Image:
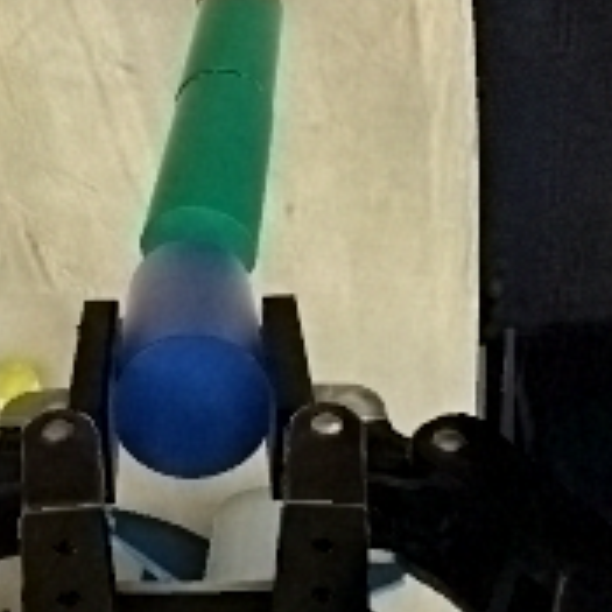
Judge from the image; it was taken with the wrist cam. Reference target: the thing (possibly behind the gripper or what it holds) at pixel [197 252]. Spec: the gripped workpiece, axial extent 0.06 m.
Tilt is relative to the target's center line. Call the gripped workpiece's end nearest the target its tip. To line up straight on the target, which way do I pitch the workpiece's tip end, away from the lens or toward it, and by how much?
Toward the lens, 28°
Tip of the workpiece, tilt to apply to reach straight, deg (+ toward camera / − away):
28°
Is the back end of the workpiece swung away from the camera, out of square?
No
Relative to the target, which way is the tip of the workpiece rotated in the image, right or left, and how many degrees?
Left, 4 degrees
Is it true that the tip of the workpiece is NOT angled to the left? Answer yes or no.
no
